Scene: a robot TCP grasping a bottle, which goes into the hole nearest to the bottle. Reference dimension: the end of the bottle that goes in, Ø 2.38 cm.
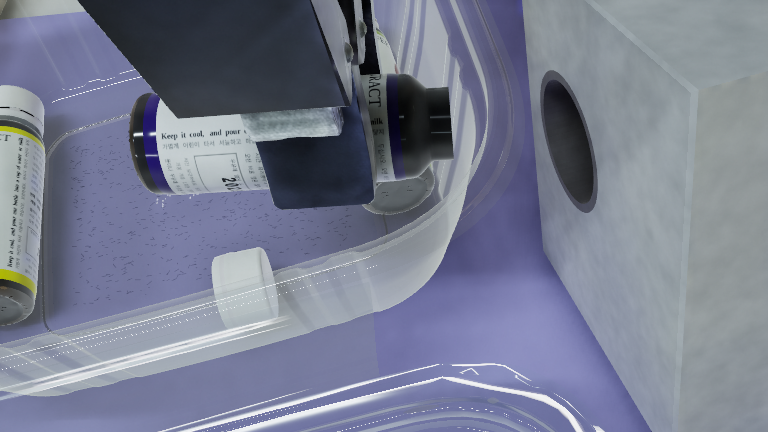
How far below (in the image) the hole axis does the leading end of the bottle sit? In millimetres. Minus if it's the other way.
-11

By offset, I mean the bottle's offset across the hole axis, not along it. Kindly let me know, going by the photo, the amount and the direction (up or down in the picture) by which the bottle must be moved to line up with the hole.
Down, 11 mm

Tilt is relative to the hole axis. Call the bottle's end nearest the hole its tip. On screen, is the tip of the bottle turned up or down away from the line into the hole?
down

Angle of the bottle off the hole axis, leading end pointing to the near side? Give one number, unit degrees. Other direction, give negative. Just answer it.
8

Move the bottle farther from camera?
Yes

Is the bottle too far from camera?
No

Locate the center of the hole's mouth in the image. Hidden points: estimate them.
(567, 142)

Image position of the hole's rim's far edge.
(549, 145)

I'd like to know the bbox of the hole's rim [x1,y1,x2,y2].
[543, 79, 593, 203]

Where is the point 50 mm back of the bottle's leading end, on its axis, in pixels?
(230, 139)

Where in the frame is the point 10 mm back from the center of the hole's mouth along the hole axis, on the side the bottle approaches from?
(525, 153)

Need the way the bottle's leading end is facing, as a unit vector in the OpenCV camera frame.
[0.99, -0.06, -0.08]

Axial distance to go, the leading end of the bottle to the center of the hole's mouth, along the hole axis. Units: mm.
25 mm

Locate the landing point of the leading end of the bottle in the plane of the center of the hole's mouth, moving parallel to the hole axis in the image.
(561, 93)

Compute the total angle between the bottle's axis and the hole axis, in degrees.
14 deg
